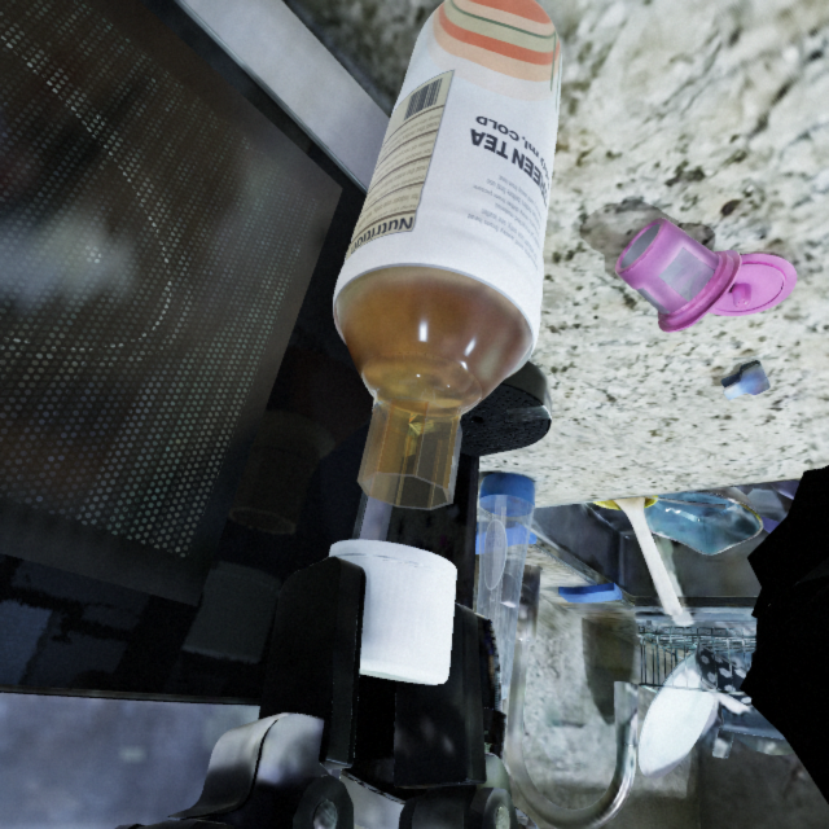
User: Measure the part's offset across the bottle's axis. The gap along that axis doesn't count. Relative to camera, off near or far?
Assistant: Near
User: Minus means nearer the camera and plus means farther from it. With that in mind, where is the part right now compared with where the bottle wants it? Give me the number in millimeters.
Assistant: -2.7 mm
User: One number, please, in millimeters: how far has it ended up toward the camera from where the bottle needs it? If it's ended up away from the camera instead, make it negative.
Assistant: +2.7 mm
